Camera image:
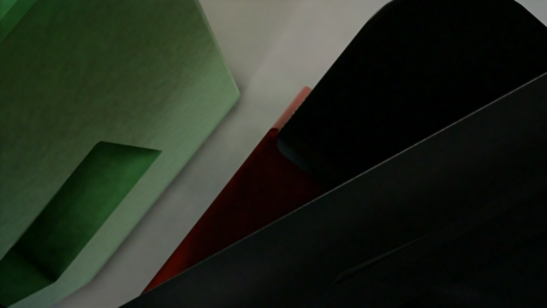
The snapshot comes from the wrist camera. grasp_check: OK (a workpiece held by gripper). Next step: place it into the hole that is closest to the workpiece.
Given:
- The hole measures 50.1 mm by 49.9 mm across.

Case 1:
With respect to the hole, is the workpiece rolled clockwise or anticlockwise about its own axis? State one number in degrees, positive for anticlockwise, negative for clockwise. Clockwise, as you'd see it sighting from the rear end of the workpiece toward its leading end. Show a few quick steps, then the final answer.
Across its leading end, its midline runs from (178, 245) to (292, 100)
Matched to the hole, that would run from (167, 259) to (293, 98)
So it's rolled about 22° anticlockwise
Answer: 22

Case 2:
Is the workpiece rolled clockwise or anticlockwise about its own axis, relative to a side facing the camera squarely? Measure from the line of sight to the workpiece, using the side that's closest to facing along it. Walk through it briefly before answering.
Across its leading end, its midline runs from (178, 245) to (292, 100)
Square to the camera, that would run from (166, 261) to (292, 99)
So it's rolled about 26° anticlockwise
Answer: anticlockwise

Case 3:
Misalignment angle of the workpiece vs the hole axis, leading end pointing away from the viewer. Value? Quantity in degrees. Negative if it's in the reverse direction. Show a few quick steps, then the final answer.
Leading end at (231, 178)
10 mm back along its center line: (263, 204)
If it were straight, that would be at (263, 204)
The difference has a component of 0.3 px away from the viewer
At about 0.63 px/mm, that's 0.3 / 0.63 = 0.5 mm
Its rear end leans asin(0.5 / 10) = 3° that way, so its leading end points toward the viewer
Answer: -3

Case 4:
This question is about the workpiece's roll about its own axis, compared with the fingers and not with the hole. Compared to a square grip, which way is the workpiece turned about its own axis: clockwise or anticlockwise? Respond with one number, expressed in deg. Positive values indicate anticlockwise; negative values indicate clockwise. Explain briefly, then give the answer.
Across its leading end, its midline runs from (178, 245) to (292, 100)
Square in the fingers, that would run from (174, 250) to (294, 98)
So it's rolled about 6° anticlockwise
Answer: 6

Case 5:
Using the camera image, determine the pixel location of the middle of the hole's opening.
(72, 226)

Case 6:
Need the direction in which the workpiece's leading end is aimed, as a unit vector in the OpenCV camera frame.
[-0.79, -0.62, -0.04]

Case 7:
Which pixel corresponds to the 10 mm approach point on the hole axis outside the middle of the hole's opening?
(104, 253)

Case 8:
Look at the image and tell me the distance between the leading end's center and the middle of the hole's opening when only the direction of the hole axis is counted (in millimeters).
22.5 mm

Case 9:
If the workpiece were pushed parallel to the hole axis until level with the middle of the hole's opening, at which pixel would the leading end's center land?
(158, 119)
